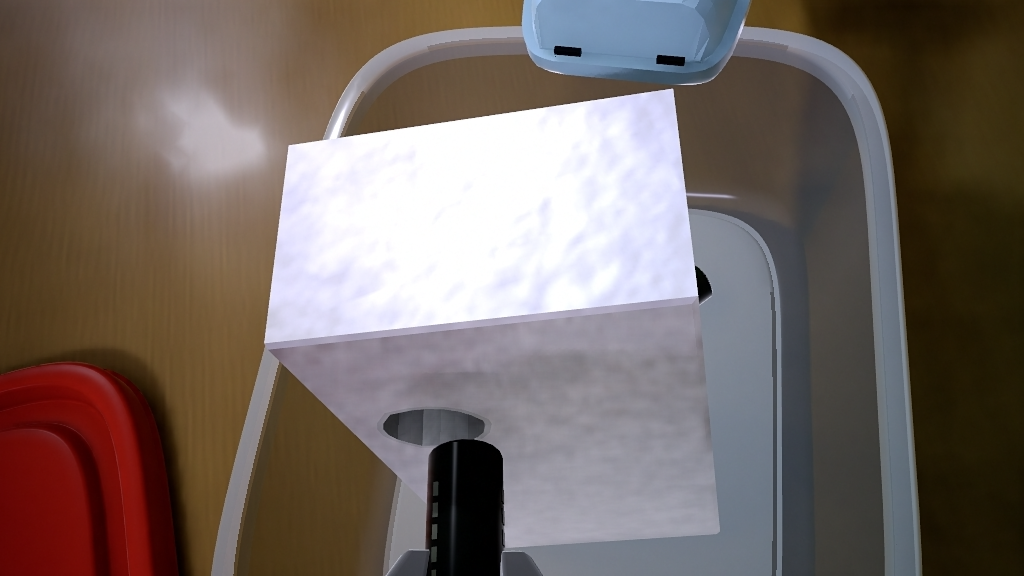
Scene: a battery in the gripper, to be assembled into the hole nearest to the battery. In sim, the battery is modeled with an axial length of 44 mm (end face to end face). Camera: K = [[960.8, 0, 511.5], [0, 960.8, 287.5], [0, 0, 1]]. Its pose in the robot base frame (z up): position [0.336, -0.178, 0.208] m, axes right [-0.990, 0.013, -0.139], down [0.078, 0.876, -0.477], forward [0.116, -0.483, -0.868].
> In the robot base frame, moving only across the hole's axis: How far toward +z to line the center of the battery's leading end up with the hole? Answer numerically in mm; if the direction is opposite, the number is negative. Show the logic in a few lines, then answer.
Move to the right ≈ -4.7 mm, along [-0.98, 0.00, -0.20]
Move away from the viewer ≈ 7.8 mm, along [0.20, 0.00, -0.98]
z: -4.7 × -0.2 + 7.8 × -0.98 = -6.7 mm
Answer: -6.7

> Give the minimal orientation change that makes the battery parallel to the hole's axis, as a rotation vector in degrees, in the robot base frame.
[-10, 0, -2]

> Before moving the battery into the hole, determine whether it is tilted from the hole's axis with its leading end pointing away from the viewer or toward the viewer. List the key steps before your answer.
If it were straight, the battery would be seen about 71° from end-on
It's seen about 60° from end-on
Its back end leans 71 - 60 = 11° toward the viewer, so its leading end points away from the viewer
Answer: away

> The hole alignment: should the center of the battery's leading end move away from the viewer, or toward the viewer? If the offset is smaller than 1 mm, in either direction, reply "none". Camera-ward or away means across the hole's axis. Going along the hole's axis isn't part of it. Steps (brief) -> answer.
Leading end at (465, 447), hole at (433, 428)
Gap along the axis ≈ 5.8 mm
Pushed straight in, it lands at (465, 408)
Its miss has a component of 19.6 px toward the viewer
Scale that way ≈ 2.51 px/mm
Offset = 19.6 / 2.51 = 7.8 mm
Answer: away

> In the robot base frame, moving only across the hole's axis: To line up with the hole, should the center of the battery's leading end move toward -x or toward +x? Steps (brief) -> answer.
Move to the right ≈ -4.7 mm, along [-0.98, 0.00, -0.20]
Move away from the viewer ≈ 7.8 mm, along [0.20, 0.00, -0.98]
x: -4.7 × -0.98 + 7.8 × 0.2 = 6.2 mm
Answer: +x

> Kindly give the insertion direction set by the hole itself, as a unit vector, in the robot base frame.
[0.00, -1.00, 0.00]

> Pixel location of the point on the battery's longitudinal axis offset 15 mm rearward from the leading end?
(464, 550)

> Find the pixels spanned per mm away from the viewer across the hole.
2.4

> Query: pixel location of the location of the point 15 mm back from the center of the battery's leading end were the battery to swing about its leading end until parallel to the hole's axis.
(464, 557)

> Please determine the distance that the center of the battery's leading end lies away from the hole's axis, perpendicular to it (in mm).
9.1 mm
